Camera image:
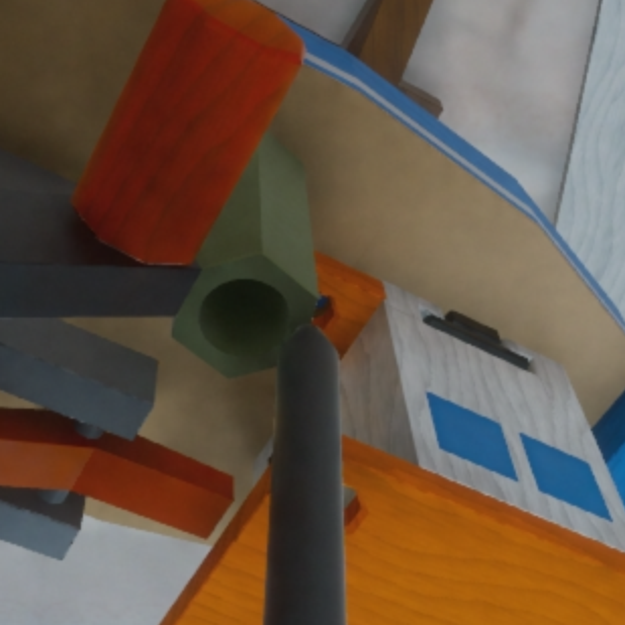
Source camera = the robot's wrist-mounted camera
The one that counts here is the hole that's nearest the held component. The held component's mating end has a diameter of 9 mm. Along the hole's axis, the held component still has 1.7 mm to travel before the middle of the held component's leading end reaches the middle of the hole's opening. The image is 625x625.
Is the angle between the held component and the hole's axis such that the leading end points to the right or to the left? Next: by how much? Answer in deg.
Right, 3°
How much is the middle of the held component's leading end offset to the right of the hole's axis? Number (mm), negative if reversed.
9.5
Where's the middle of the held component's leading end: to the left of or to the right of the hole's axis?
Right
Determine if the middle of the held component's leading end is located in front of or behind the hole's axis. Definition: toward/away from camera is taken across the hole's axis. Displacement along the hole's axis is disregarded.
Behind
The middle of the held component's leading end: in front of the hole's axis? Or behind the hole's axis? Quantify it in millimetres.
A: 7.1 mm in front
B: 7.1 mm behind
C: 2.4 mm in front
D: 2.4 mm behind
D
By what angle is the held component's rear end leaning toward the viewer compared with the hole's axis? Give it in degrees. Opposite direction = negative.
1
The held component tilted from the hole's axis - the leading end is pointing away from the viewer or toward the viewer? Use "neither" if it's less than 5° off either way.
neither
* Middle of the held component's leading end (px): [308, 334]
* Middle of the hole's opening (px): [244, 318]
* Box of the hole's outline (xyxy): [198, 279, 290, 356]
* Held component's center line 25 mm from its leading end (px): [307, 436]
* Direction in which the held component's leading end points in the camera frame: [0.02, -0.53, 0.85]
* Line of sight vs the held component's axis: 33°
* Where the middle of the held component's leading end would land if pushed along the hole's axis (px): [307, 328]
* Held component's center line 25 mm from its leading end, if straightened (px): [318, 438]
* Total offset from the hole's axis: 9.8 mm
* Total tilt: 4°
